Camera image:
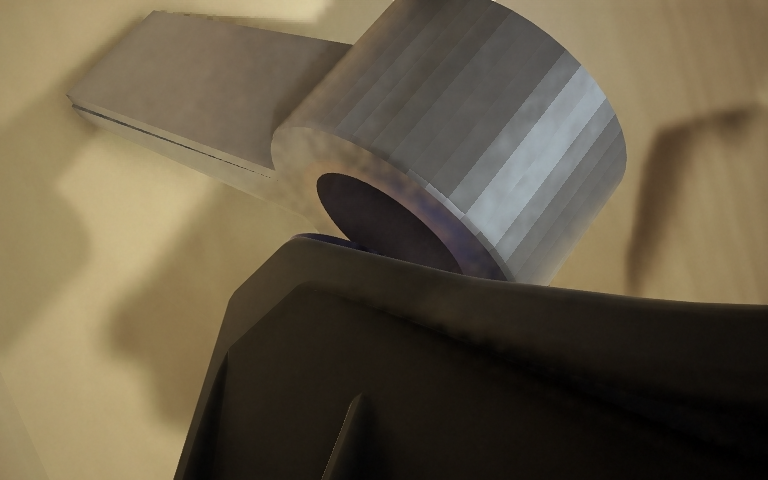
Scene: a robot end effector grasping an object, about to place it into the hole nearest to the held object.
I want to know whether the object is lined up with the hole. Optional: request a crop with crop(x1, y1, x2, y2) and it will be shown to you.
crop(250, 120, 570, 440)
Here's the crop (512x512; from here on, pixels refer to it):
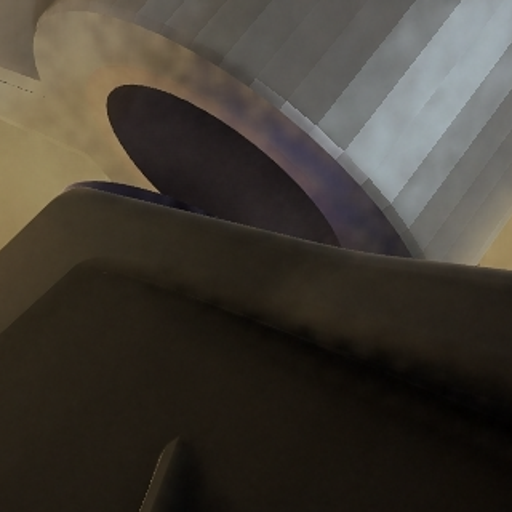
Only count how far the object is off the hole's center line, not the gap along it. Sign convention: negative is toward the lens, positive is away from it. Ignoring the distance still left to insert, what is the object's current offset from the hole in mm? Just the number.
2.8
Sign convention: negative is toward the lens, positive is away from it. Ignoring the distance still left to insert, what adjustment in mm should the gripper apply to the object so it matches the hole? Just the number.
-2.8
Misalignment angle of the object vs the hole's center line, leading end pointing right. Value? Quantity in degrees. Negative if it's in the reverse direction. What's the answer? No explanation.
-15
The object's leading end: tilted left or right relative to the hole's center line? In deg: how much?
Left, 15 deg
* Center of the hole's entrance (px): [222, 188]
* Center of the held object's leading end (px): [177, 244]
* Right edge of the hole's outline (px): [337, 281]
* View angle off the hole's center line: 70 deg
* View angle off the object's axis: 72 deg
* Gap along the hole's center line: 4.4 mm
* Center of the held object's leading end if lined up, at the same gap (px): [184, 235]
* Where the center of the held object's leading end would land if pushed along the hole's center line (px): [214, 199]
